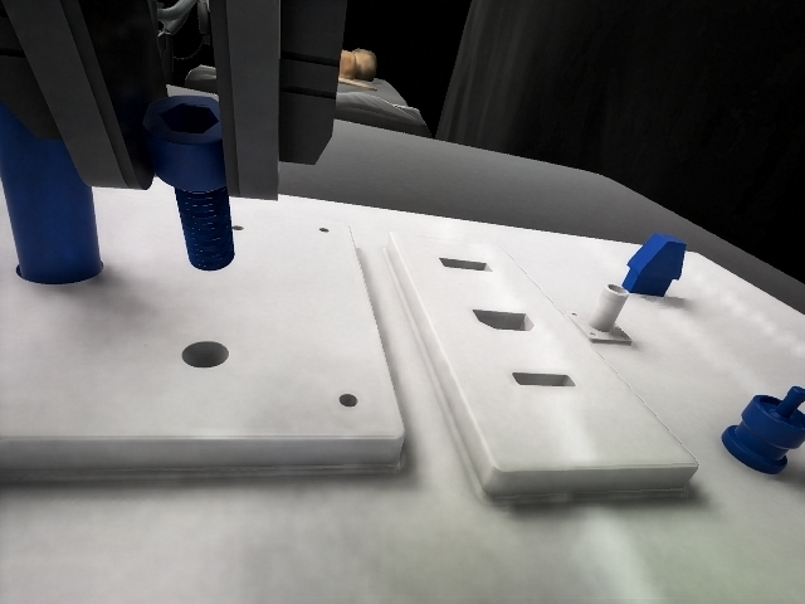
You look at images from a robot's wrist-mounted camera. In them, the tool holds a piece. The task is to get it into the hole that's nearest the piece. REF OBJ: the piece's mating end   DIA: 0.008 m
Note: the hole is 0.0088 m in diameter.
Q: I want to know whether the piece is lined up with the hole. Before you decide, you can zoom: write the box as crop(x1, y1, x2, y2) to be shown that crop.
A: crop(40, 50, 390, 400)
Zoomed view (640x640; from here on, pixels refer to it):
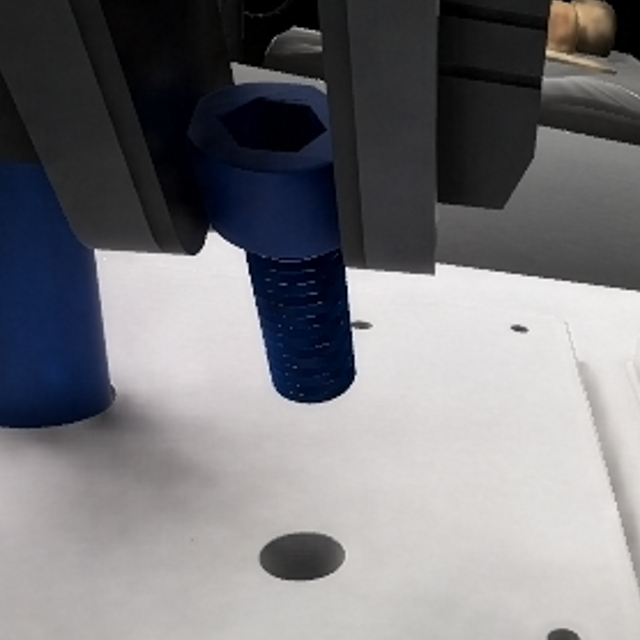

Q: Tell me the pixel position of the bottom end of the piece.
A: [314, 376]

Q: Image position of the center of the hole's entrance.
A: [303, 555]

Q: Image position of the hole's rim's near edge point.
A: [302, 579]

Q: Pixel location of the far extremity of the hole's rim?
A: [303, 532]

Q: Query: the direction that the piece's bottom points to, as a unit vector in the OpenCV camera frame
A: [-0.21, 0.60, 0.77]

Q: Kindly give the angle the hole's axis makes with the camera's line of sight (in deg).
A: 53°

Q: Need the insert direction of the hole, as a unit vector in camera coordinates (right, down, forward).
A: [-0.21, 0.85, 0.48]

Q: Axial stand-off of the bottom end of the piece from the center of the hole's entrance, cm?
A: 2.30 cm

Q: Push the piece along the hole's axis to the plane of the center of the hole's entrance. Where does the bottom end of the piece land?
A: [312, 555]

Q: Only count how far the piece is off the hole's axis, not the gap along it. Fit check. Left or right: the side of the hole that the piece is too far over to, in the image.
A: Right

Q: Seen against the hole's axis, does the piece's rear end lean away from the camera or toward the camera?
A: Toward

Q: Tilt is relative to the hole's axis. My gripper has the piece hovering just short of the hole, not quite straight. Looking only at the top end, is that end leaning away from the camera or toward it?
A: Toward the camera.

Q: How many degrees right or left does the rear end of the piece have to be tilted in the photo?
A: 6° right.

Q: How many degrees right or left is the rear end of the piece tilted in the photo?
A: 6° left.
